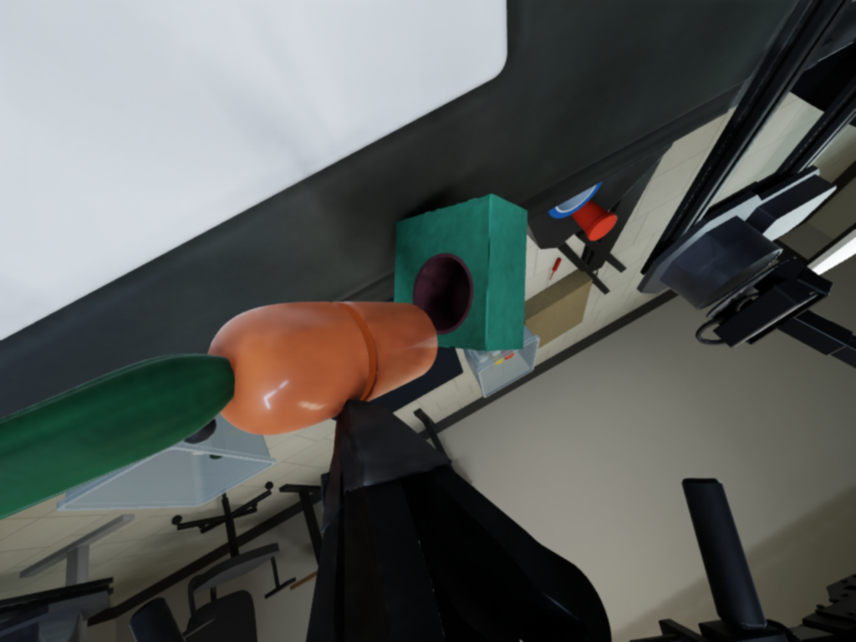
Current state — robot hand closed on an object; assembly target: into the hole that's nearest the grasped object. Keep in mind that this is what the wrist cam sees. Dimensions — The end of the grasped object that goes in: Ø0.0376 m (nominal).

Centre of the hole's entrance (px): (440, 293)
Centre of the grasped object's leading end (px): (406, 340)
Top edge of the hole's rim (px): (442, 256)
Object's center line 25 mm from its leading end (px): (365, 349)

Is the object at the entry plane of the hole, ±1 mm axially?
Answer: No
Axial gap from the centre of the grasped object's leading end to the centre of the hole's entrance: 30.6 mm
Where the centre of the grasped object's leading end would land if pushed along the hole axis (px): (452, 339)

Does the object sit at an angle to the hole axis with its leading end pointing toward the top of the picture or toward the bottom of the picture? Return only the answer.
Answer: Up

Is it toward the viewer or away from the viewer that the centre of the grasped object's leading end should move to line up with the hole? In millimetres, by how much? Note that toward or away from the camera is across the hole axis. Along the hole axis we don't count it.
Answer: 9.7 mm away

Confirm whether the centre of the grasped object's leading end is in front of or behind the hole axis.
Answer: In front

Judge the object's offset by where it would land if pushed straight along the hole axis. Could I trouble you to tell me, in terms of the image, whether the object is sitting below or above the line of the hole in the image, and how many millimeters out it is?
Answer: Below, 23.1 mm

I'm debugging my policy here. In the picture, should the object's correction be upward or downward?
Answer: Upward

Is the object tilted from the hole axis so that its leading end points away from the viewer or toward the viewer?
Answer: Away

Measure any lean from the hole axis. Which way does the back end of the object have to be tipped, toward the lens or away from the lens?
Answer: Away from the lens
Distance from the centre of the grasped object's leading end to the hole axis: 25.1 mm
